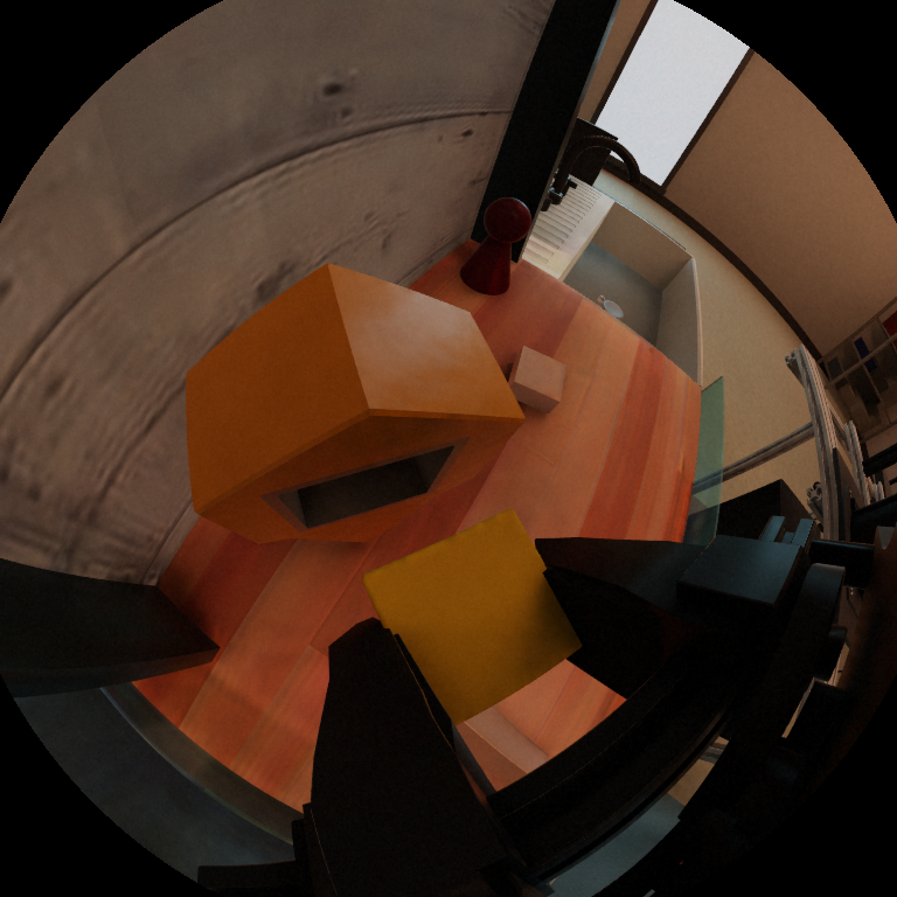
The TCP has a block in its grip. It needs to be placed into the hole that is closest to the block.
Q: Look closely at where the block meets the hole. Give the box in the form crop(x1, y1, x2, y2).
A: crop(200, 320, 640, 760)
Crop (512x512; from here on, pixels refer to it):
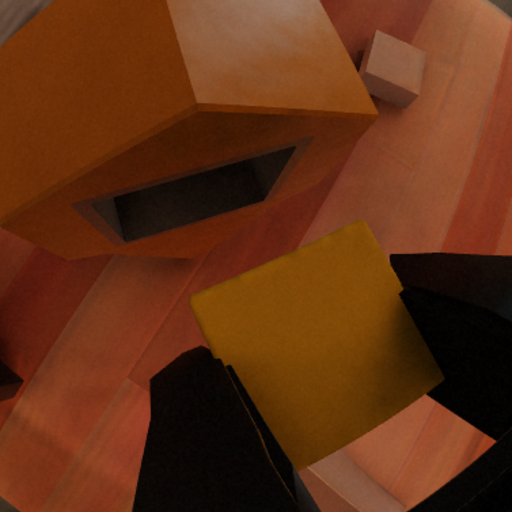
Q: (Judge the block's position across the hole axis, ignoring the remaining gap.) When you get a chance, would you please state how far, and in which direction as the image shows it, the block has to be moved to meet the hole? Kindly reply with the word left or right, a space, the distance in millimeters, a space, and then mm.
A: left 8.1 mm
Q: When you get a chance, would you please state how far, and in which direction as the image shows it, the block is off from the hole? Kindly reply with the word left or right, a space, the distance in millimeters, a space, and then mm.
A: right 8.1 mm
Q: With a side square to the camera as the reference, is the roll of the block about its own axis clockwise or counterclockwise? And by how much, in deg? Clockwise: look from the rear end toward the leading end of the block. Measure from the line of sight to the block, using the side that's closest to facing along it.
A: clockwise, 11.1°
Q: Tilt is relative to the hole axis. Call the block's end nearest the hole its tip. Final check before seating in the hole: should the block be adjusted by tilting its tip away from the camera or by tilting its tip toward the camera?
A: It should be adjusted by tilting its tip 6.2° toward the camera.
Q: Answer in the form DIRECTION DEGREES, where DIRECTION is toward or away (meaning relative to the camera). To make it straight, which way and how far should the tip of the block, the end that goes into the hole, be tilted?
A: toward 6.2
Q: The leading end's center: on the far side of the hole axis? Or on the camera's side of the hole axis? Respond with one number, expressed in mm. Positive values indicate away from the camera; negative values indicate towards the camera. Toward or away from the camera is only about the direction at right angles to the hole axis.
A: -3.0
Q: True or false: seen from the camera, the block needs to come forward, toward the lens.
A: False
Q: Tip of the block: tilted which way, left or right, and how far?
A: 5.3° to the left
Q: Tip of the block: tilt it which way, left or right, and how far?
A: 5.3° to the right
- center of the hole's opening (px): [196, 202]
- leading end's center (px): [268, 275]
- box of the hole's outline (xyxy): [89, 144, 298, 242]
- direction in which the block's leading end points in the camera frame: [-0.45, -0.81, 0.37]
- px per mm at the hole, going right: 5.2
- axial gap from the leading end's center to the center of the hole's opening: 17.6 mm
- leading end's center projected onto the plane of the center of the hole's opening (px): [235, 185]
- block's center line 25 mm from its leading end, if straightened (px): [319, 400]
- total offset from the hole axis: 8.6 mm
